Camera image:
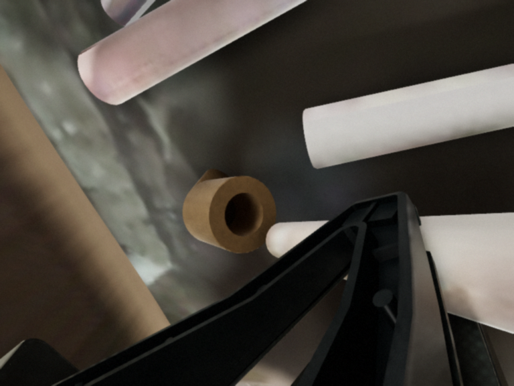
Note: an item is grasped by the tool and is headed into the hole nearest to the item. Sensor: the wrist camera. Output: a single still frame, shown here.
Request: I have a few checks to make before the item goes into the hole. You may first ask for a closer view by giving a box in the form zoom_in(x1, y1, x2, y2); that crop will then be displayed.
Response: zoom_in(210, 160, 350, 300)
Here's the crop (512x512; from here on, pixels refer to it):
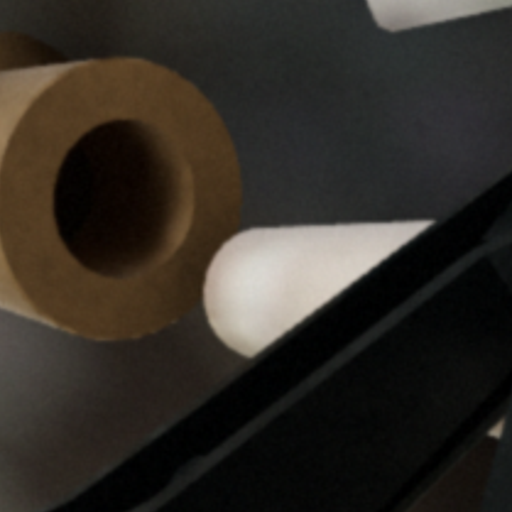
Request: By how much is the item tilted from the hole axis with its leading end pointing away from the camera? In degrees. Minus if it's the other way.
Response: +7
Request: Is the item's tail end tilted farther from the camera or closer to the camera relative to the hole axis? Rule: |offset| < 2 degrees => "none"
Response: Closer
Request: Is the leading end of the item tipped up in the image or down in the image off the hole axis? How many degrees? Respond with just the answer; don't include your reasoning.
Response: 3 degrees down
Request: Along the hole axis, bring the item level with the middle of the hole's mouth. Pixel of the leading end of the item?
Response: (207, 280)
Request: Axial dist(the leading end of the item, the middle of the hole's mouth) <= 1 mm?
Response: No
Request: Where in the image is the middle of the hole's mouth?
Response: (126, 198)
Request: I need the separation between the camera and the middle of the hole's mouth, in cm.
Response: 11.7 cm
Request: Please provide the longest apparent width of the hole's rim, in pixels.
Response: 161
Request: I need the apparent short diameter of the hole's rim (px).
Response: 141
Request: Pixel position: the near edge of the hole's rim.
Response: (54, 185)
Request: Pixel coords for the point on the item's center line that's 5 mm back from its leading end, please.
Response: (282, 295)
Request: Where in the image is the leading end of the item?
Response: (258, 291)
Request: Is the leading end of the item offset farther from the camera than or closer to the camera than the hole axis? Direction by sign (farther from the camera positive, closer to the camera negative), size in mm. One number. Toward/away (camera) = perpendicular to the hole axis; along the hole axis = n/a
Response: +11.7
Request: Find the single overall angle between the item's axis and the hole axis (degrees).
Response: 8
